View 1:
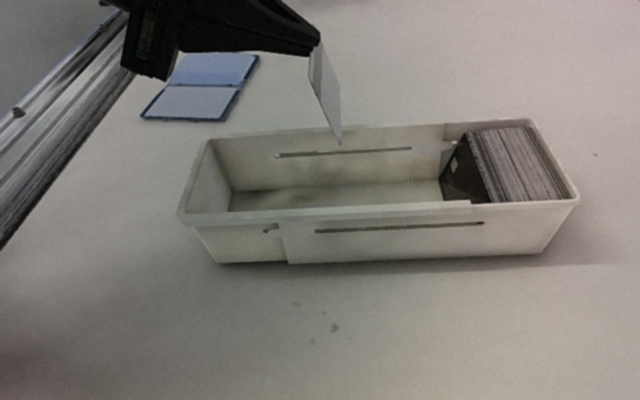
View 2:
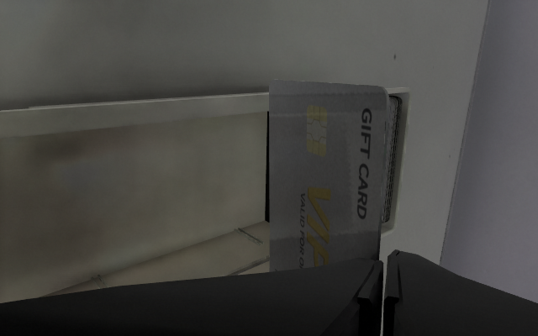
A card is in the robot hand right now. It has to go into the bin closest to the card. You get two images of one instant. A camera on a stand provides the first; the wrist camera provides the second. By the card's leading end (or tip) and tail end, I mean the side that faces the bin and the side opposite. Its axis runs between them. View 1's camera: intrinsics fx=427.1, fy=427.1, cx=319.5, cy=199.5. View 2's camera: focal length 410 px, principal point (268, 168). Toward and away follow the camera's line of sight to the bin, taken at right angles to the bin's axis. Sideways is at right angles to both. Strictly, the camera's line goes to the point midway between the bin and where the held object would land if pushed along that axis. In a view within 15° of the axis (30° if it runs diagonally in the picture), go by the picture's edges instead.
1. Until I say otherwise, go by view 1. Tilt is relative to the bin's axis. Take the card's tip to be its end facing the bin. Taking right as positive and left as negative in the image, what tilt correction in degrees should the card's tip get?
-17°
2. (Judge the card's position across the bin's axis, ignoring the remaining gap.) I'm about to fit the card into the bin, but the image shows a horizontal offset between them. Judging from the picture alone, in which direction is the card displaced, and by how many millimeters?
Left, 20 mm.
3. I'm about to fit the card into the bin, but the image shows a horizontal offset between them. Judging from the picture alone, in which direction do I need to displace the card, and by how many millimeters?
Right, 20 mm.
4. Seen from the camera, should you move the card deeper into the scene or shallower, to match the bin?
Shallower
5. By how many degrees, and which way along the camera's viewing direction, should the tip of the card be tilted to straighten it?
2° away from the camera
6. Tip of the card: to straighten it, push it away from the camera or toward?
Away
